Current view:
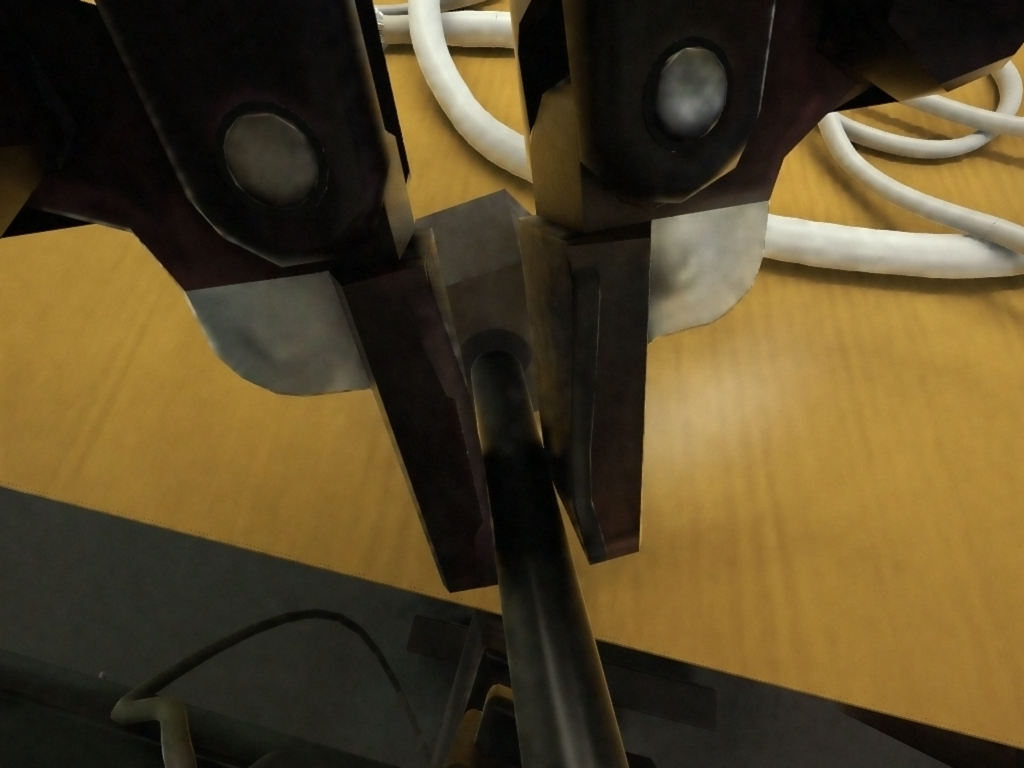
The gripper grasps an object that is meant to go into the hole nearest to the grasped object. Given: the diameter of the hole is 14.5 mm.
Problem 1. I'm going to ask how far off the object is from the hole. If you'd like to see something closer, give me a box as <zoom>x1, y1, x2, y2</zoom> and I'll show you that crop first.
<zoom>430, 280, 640, 490</zoom>
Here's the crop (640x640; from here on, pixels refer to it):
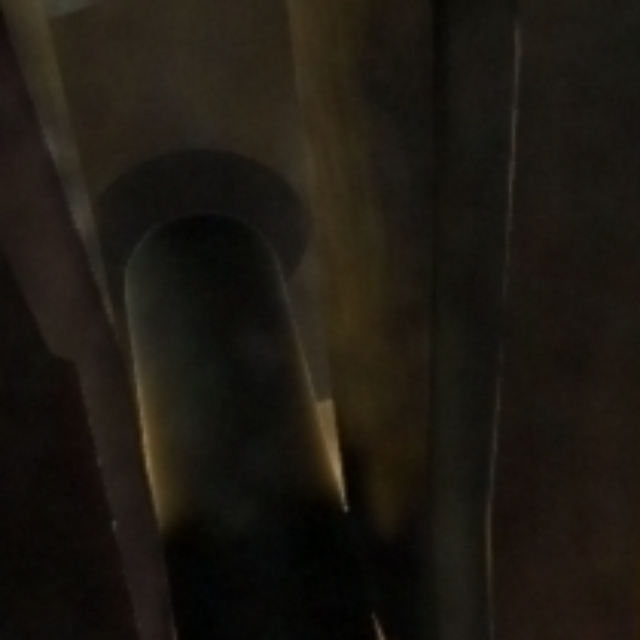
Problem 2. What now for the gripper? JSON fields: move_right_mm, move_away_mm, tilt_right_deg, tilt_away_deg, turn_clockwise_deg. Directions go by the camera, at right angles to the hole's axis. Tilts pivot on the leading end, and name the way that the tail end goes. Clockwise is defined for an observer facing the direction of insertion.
{"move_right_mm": 0.1, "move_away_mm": -0.7, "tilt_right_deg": -3, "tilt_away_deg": 0, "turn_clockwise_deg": 0}
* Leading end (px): [197, 252]
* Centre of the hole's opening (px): [197, 240]
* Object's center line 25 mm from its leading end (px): [259, 567]
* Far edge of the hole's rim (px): [206, 320]
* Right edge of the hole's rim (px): [308, 228]
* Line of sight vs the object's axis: 41°
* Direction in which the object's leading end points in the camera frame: [-0.16, -0.68, 0.71]
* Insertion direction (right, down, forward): [-0.10, -0.69, 0.72]
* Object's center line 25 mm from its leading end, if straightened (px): [230, 570]
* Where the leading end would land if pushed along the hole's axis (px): [196, 248]
